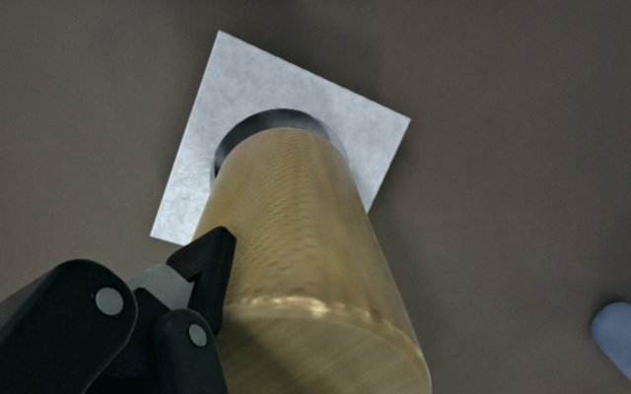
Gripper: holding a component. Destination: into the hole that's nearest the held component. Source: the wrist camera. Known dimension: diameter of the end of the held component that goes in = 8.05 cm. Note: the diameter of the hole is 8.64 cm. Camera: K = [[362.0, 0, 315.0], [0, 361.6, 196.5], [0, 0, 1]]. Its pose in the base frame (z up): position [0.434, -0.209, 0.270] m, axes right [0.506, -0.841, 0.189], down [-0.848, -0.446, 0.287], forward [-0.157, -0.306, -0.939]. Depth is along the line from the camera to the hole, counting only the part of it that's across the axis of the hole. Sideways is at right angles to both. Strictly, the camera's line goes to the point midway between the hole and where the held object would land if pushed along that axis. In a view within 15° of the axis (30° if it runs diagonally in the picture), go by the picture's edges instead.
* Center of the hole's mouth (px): (282,181)
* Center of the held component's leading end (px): (285,193)
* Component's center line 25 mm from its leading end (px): (285,215)
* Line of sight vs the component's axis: 27.6°
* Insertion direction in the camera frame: [-0.19, -0.29, 0.94]
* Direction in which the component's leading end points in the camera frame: [-0.07, -0.47, 0.88]
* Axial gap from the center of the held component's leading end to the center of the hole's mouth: 10 mm
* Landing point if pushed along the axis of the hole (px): (284,188)
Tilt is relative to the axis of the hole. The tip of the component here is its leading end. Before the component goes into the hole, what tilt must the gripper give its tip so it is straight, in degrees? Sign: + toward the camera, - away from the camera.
-8.4°
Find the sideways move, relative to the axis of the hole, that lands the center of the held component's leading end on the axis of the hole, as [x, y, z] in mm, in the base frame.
[3.4, 3.2, 0.0]
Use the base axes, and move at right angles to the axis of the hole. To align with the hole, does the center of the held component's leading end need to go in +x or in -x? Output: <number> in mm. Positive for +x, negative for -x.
3
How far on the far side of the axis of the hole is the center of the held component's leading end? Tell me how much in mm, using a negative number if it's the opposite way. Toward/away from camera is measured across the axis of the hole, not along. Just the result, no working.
5
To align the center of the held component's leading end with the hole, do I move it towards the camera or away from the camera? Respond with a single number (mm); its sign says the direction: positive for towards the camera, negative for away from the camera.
5
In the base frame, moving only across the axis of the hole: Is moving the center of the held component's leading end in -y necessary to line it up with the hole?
No
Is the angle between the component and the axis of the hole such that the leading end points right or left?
Right
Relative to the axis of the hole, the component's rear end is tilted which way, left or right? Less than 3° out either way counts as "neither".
Left
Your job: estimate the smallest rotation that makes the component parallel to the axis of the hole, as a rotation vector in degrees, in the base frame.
[0, 13, 0]
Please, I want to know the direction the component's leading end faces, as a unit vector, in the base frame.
[0.23, 0.00, -0.97]
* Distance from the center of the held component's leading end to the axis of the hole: 5 mm
